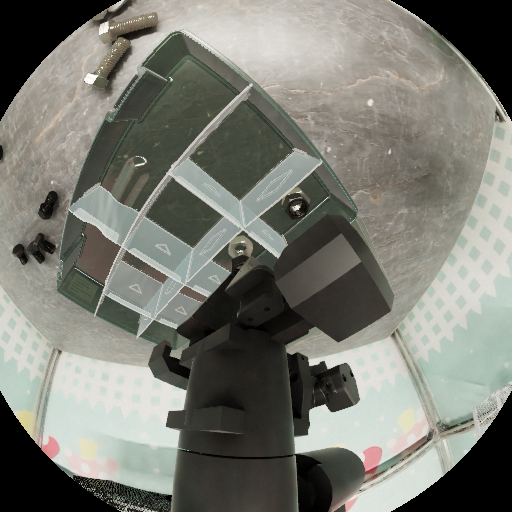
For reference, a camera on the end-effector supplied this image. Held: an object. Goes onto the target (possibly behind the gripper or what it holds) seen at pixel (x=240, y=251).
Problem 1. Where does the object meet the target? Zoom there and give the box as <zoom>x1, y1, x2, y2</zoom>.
<zoom>170, 200, 270, 300</zoom>
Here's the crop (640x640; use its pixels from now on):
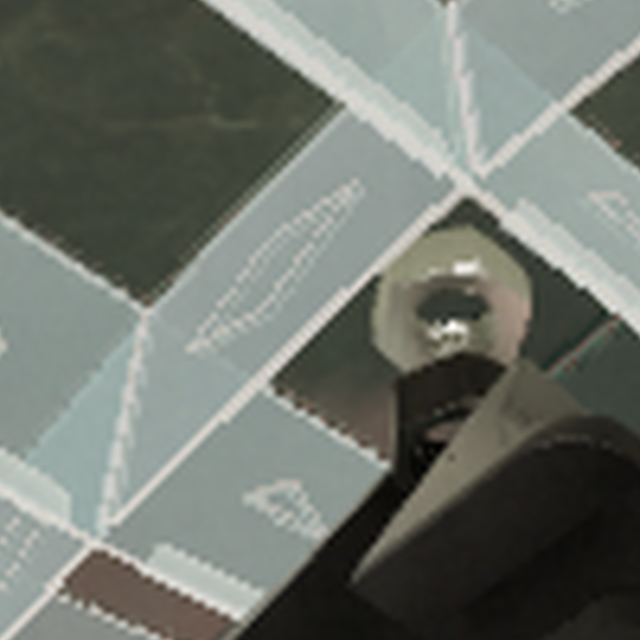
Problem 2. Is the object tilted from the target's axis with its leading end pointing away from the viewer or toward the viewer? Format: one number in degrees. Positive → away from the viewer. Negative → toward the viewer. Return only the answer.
-3
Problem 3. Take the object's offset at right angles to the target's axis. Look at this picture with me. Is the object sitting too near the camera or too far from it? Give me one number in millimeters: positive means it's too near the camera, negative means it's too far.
-2.1 mm
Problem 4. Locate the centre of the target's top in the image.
(453, 330)
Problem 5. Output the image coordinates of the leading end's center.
(458, 405)
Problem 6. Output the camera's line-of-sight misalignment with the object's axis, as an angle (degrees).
44
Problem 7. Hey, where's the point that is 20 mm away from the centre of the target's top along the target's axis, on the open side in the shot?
(462, 412)
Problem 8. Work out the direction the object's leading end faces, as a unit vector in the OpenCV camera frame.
[-0.14, -0.66, 0.74]
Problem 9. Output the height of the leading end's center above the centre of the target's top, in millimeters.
15.7
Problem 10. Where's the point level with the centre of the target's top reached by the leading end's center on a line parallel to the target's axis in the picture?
(452, 341)
